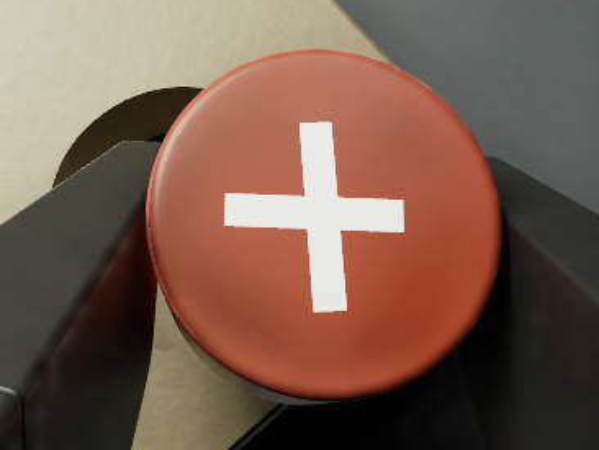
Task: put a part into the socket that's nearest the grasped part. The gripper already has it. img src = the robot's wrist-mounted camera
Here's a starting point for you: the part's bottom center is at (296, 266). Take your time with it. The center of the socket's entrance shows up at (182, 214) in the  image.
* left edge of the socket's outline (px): (47, 214)
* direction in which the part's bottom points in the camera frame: [-0.04, 0.32, 0.95]
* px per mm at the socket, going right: 8.7
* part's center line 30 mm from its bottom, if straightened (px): (308, 208)
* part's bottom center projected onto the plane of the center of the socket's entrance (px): (293, 275)

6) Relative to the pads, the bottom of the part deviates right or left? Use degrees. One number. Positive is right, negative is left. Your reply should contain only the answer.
-1

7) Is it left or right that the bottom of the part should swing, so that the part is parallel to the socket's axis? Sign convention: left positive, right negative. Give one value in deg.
-3

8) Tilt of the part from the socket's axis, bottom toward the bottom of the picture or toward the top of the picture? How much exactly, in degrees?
up, 1 degree

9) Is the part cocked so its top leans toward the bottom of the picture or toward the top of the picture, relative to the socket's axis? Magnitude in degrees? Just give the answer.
down, 1 degree

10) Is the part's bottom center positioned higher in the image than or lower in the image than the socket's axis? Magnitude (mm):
lower, 7.1 mm

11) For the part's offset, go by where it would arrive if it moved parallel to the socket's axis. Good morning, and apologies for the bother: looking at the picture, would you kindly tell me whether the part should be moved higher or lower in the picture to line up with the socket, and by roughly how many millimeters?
Higher, by 7.1 mm
